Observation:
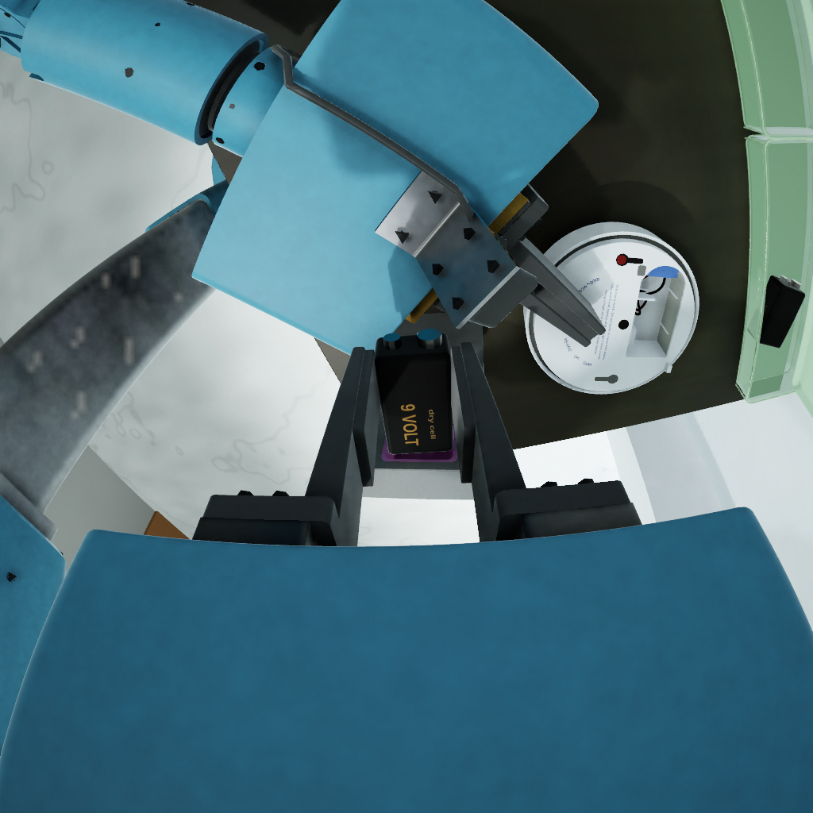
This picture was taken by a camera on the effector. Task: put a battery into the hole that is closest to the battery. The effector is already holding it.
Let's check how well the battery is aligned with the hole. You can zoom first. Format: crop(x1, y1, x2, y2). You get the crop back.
crop(310, 350, 520, 560)
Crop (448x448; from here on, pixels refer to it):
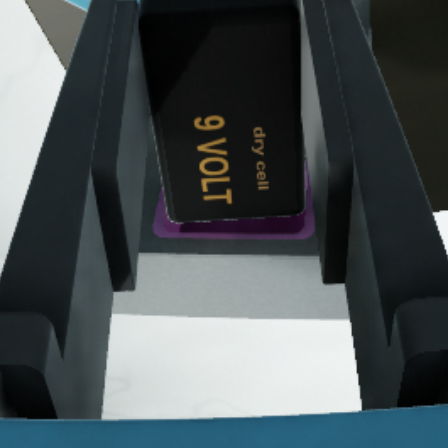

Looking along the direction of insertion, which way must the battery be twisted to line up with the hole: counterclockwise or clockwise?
clockwise

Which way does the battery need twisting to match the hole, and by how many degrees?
Clockwise, 7°

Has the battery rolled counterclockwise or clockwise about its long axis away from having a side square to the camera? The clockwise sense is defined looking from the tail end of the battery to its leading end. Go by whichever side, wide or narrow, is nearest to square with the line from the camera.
Clockwise

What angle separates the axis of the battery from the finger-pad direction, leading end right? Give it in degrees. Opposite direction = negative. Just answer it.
+2

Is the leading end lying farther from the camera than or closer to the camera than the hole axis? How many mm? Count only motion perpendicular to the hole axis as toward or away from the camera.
0.0 mm

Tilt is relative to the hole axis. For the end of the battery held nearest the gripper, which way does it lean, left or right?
right

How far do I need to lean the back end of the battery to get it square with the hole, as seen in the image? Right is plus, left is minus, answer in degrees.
-2°

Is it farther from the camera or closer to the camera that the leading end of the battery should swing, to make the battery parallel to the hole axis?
Farther

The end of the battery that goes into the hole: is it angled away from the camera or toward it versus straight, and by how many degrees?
Toward the camera, 3°
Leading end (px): (236, 192)
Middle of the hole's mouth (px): (236, 198)
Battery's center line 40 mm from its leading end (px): (219, 12)
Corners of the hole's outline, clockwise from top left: (175, 165), (308, 165), (303, 233), (161, 232)
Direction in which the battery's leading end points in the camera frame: [0.09, 0.78, 0.62]
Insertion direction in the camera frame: [0.12, 0.74, 0.66]
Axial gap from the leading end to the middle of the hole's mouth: 1.5 mm
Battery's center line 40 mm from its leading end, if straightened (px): (211, 19)
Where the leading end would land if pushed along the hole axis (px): (237, 198)
